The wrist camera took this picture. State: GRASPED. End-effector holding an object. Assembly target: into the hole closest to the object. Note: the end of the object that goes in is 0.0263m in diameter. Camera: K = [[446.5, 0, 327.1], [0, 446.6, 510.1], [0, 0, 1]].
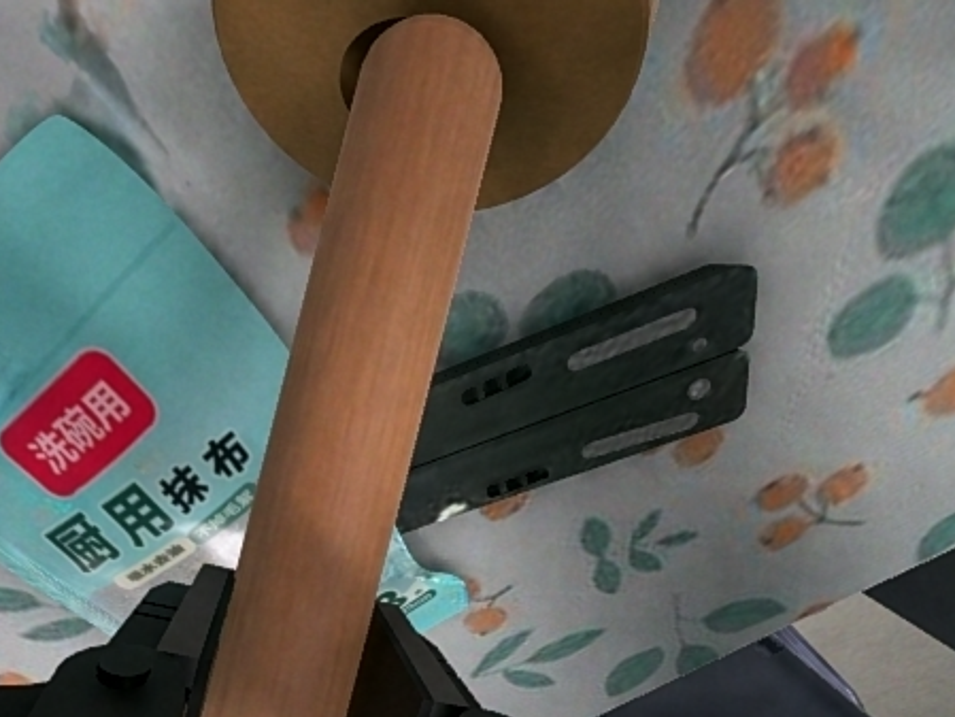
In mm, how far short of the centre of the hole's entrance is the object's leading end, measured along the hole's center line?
2.3 mm
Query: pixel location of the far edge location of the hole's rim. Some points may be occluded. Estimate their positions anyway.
[400, 147]
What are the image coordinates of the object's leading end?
[431, 82]
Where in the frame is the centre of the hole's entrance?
[411, 93]
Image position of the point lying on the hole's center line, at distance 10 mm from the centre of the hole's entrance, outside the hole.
[399, 146]
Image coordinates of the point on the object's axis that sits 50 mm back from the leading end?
[364, 350]
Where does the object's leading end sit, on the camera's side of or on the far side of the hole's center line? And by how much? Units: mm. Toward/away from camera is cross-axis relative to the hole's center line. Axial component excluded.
Camera's side, 6.4 mm
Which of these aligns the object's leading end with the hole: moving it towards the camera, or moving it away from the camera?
Away
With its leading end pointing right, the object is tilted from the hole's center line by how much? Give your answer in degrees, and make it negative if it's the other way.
1.0
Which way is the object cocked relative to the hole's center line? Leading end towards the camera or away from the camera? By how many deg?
Away, 3.2°
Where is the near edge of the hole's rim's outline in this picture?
[426, 19]
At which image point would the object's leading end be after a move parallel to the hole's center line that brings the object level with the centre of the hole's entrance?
[435, 68]
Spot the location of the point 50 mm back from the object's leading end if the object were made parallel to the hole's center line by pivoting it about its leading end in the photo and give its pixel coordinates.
[367, 355]
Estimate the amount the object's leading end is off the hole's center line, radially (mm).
7.2 mm
